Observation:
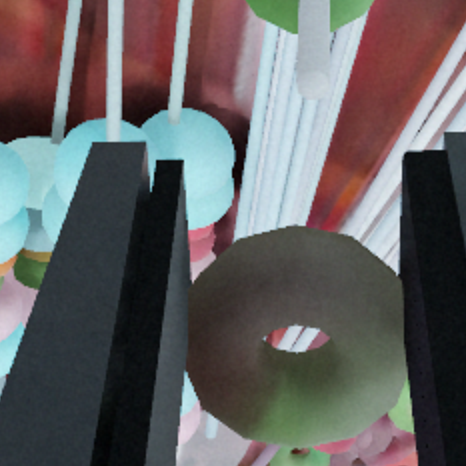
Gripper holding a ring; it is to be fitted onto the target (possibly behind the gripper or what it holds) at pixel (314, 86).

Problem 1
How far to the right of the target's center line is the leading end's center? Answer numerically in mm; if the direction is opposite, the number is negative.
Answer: -2
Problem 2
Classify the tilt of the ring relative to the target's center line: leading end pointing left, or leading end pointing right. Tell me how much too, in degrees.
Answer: Left, 0.5°
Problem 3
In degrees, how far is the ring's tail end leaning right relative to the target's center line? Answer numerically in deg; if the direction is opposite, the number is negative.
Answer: 0.5
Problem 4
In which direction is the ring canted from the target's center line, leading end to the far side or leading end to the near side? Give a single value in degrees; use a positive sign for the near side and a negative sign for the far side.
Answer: 0.2
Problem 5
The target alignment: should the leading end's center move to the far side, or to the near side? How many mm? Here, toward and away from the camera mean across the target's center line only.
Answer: Near side, 5 mm
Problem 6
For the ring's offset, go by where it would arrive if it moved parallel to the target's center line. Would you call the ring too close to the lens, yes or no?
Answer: No
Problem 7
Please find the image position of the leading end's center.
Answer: (296, 310)
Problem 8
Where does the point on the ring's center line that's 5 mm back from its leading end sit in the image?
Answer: (296, 348)
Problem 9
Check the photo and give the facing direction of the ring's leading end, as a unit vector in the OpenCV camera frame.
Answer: [0.07, -0.58, 0.81]
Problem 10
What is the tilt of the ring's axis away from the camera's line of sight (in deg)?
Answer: 35.0°
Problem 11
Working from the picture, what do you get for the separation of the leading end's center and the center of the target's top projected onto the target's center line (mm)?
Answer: 29 mm
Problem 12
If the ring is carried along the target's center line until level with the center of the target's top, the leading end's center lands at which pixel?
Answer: (297, 135)
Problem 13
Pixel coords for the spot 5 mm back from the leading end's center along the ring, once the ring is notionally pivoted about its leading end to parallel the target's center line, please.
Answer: (296, 348)
